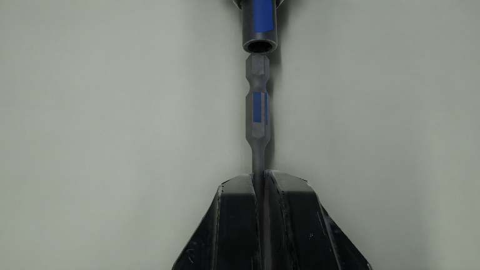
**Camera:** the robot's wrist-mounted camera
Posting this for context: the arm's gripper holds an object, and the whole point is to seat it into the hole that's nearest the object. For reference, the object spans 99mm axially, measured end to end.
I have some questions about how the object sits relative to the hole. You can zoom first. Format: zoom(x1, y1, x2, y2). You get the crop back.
zoom(180, 0, 330, 150)
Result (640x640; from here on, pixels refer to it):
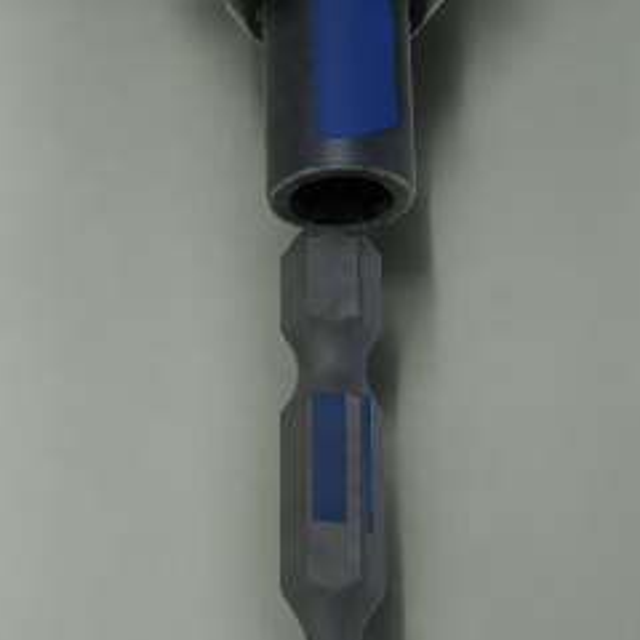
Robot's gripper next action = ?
Shift the object 1 mm right and 3 mm toward the camera. Then guide it straight in.
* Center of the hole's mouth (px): (341, 201)
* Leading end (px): (330, 243)
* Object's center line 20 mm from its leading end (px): (332, 514)
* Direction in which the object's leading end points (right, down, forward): [0.00, -0.97, 0.25]
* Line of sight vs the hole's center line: 64°
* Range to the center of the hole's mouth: 11.6 cm
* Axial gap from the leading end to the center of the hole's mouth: 2 mm
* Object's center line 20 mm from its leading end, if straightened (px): (337, 516)
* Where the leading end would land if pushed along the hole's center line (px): (330, 220)
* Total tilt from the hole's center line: 2°
